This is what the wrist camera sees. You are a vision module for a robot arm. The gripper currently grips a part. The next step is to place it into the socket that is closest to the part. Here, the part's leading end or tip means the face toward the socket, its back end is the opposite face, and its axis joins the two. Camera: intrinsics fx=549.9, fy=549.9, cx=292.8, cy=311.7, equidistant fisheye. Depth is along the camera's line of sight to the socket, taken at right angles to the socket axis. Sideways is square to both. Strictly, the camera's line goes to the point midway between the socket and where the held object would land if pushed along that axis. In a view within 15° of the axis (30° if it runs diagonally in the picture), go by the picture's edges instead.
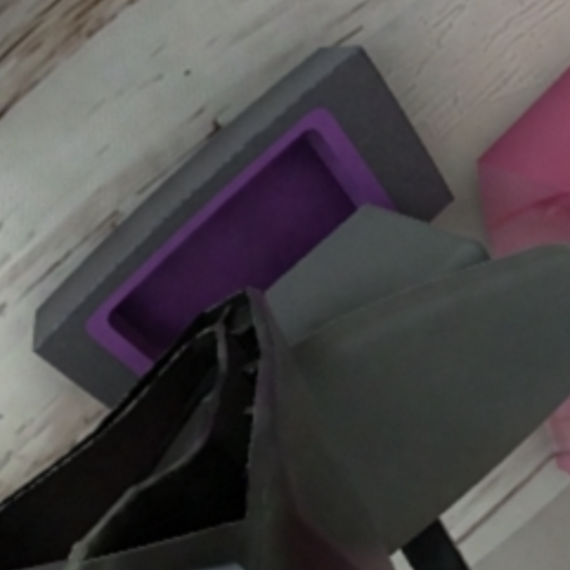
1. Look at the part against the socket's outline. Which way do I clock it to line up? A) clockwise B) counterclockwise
B
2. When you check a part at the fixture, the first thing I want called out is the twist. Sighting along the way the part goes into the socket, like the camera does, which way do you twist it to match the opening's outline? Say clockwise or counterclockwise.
counterclockwise
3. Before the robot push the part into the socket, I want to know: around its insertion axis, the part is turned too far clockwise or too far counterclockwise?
Too far clockwise
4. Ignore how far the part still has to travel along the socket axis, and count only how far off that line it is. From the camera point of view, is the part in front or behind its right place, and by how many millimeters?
Behind, 21.6 mm
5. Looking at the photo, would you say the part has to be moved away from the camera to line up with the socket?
No
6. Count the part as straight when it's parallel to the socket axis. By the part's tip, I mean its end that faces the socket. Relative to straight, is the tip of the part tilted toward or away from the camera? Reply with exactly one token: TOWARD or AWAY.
AWAY
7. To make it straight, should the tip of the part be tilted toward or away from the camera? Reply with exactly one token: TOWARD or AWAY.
TOWARD
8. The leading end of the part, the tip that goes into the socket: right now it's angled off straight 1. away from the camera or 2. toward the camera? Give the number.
1
